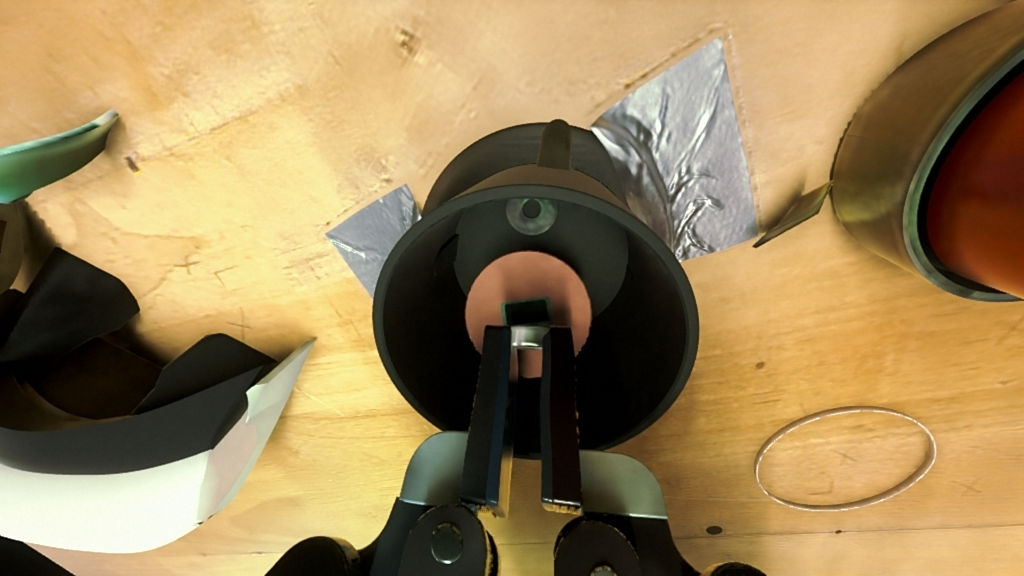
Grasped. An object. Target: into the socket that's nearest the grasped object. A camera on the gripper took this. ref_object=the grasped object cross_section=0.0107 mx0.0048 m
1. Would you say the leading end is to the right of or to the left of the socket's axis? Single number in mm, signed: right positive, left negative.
+3

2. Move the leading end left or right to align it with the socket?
Left

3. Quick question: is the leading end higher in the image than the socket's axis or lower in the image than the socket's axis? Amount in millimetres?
Lower, 9 mm

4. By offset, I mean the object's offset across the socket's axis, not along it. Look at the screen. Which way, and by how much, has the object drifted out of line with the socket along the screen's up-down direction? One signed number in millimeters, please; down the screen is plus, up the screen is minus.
+9 mm

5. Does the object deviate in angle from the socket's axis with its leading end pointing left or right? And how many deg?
Left, 3 degrees

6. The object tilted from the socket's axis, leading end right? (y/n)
No

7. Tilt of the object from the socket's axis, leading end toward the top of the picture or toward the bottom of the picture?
Down

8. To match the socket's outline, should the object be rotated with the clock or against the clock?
against

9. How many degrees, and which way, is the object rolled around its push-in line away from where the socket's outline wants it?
10° clockwise.

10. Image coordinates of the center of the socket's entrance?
(526, 313)

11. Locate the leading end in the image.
(533, 342)

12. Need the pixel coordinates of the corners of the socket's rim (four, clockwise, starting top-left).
(504, 304), (545, 298), (549, 323), (507, 328)

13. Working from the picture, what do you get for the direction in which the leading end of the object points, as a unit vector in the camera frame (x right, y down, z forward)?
[0.10, 0.22, 0.97]

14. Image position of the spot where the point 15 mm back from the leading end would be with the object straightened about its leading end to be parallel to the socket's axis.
(528, 350)

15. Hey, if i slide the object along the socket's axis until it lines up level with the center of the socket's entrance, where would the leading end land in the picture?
(535, 340)

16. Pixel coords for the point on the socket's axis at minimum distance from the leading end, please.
(524, 314)

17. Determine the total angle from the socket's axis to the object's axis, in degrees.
11 degrees
